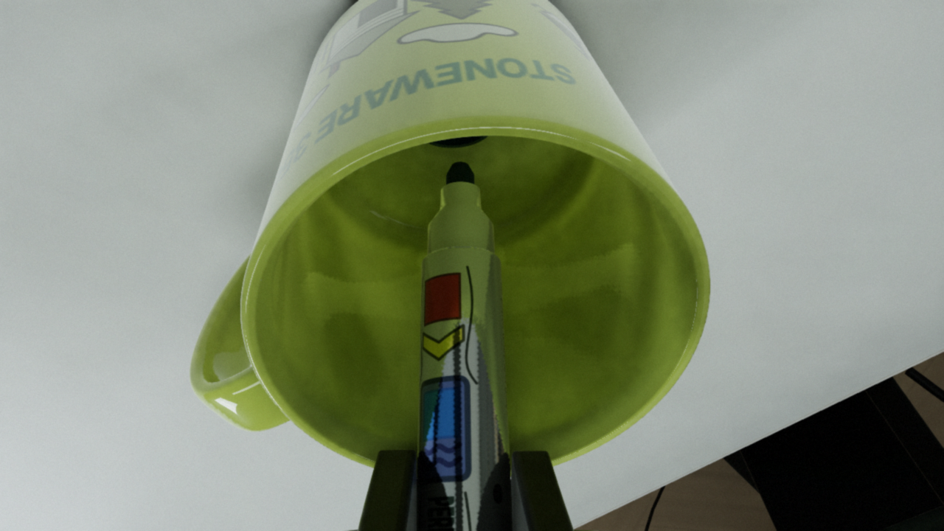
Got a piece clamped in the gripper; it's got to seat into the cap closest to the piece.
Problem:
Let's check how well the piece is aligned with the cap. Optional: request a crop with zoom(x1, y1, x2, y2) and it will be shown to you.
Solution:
zoom(270, 50, 520, 300)
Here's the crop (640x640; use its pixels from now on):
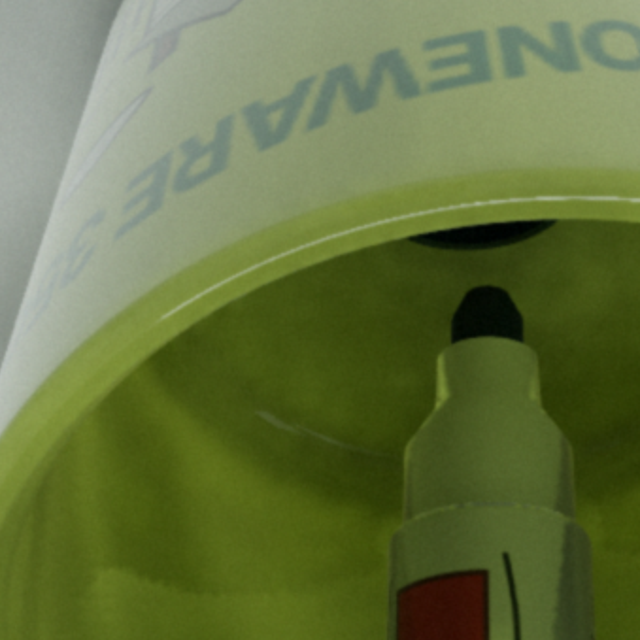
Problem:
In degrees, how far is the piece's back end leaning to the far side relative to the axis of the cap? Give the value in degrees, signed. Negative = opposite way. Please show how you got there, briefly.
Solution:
Leading end at (486, 289)
30 mm back along its center line: (490, 602)
If it were straight, that would be at (512, 608)
The difference has a component of 6.9 px to the near side
At about 3.64 px/mm, that's 6.9 / 3.64 = 1.9 mm
Its back end leans asin(1.9 / 30) = 4° that way, so its leading end points to the far side
Answer: -4
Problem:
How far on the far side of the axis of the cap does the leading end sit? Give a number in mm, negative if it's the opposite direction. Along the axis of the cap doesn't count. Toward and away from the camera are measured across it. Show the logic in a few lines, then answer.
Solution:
Leading end at (486, 289), cap at (475, 204)
Gap along the axis ≈ 10.6 mm
Pushed straight in, it lands at (478, 185)
Its miss has a component of 18.6 px to the near side
Scale that way ≈ 5.55 px/mm
Offset = 18.6 / 5.55 = 3.4 mm
Answer: -3.4
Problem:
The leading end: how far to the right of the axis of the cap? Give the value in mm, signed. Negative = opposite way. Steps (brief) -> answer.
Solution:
Leading end at (486, 289), cap at (475, 204)
Gap along the axis ≈ 10.6 mm
Pushed straight in, it lands at (478, 185)
Its miss has a component of 4.6 px right
Scale that way ≈ 10.87 px/mm
Offset = 4.6 / 10.87 = 0.4 mm
Answer: 0.4
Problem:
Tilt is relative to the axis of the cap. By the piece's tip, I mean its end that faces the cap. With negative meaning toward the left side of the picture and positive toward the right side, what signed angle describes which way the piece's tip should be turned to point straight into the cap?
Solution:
-3°
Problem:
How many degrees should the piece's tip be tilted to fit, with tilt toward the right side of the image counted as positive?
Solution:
-3°
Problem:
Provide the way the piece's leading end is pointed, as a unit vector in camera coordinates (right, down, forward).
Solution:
[-0.02, -0.92, 0.39]
